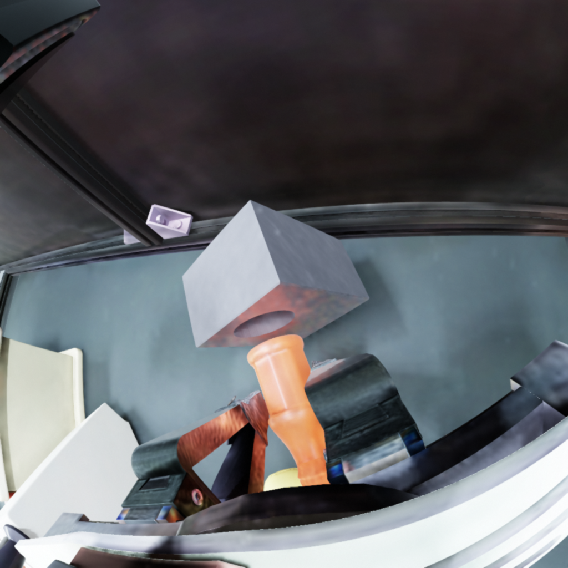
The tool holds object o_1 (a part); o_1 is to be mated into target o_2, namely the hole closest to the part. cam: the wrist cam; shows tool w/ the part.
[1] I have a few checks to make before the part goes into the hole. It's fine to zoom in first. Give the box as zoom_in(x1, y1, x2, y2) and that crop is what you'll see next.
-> zoom_in(160, 270, 430, 540)
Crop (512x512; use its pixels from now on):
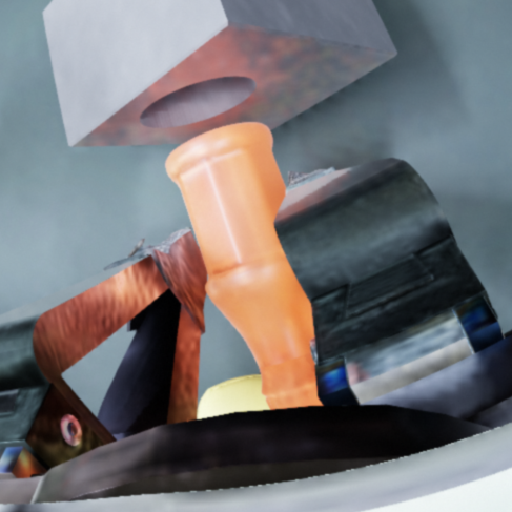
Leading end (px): (216, 144)
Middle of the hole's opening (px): (198, 104)
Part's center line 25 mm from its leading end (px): (247, 229)
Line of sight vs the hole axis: 71 degrees
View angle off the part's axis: 73 degrees
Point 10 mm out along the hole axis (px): (209, 139)
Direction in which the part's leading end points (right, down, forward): [-0.33, -0.82, 0.47]
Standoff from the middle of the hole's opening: 9.1 mm
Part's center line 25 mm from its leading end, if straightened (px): (245, 230)
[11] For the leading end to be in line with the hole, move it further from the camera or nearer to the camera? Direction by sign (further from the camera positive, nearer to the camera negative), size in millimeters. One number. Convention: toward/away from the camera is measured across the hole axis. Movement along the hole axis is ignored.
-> -10.7
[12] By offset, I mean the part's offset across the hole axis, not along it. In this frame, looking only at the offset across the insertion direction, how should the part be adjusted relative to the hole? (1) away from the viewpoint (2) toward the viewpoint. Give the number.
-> 2
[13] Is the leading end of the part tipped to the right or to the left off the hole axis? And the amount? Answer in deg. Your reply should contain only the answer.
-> Left, 1 degree
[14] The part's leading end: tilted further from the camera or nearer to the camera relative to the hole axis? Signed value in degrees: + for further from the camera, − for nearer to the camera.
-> 3
